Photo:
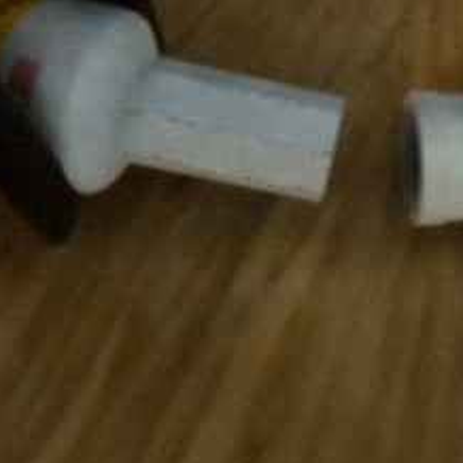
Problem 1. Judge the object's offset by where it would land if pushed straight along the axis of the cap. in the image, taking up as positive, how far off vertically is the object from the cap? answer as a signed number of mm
+2 mm
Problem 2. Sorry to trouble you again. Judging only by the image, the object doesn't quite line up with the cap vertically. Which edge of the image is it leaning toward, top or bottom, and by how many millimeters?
Top, 2 mm
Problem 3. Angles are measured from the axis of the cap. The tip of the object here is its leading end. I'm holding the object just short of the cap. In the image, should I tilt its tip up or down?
Up
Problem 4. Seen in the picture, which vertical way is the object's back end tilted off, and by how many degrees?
Up, 14°
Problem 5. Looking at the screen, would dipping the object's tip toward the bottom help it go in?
No
